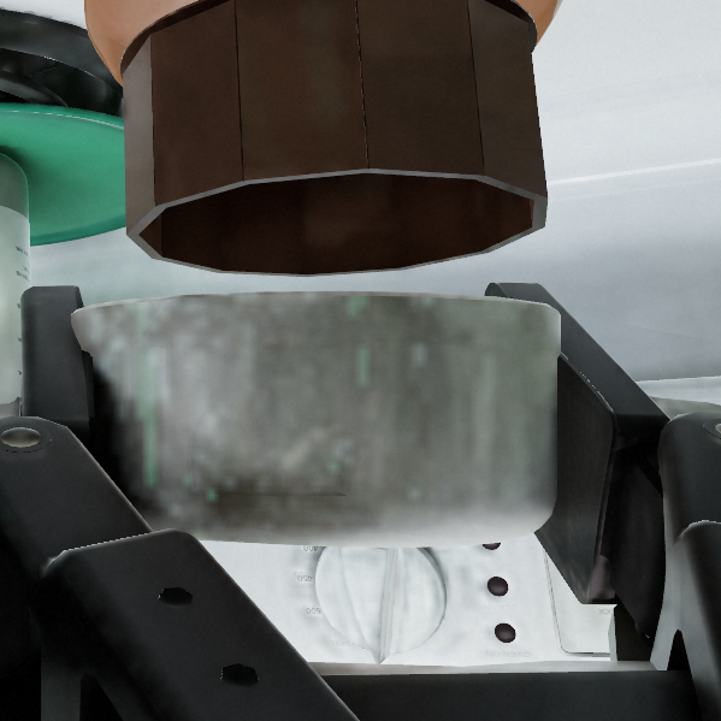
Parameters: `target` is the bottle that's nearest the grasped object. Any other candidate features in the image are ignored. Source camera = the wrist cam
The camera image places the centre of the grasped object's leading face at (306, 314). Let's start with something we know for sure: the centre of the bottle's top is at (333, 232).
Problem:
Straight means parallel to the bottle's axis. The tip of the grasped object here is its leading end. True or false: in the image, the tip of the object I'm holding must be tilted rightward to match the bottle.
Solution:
False
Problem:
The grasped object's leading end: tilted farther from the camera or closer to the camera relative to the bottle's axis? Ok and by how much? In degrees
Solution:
closer, 6°
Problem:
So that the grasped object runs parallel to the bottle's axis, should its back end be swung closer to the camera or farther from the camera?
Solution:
closer
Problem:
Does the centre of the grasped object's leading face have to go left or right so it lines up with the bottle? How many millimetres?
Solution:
right, 3.6 mm
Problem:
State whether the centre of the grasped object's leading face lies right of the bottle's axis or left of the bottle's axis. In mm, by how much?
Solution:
left, 3.6 mm
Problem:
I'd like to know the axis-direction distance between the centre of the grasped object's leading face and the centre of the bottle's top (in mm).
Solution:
9.5 mm
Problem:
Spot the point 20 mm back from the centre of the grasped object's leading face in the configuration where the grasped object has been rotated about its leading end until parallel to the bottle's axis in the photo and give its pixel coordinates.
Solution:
(315, 491)
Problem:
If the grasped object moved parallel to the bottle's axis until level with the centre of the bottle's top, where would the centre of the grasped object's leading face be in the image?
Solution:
(301, 233)
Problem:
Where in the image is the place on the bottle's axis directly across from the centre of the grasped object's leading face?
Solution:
(338, 312)
